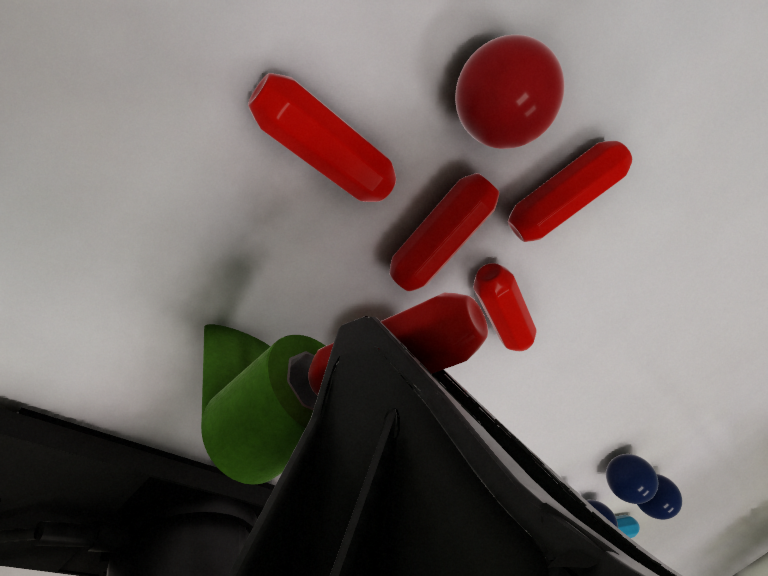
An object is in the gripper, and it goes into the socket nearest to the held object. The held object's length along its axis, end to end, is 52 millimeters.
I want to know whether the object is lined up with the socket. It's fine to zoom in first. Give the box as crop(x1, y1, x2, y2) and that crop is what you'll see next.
crop(230, 150, 540, 460)
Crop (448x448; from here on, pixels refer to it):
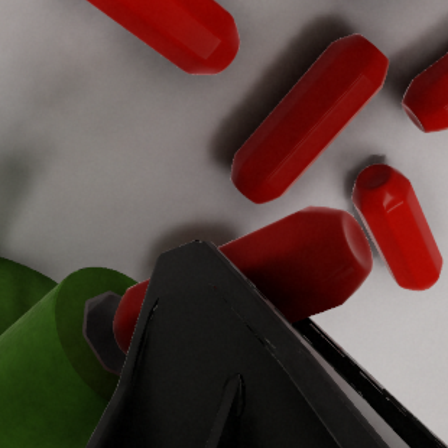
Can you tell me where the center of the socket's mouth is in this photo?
(123, 335)
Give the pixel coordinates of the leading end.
(131, 332)
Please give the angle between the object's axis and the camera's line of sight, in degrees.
50
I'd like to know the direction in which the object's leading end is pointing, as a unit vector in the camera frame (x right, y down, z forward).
[-0.79, 0.39, 0.48]
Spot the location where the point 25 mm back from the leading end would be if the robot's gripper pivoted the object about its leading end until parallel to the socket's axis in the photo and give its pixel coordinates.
(215, 268)
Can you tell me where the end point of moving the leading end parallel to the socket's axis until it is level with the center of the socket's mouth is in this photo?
(125, 337)
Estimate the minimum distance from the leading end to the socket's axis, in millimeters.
0.7
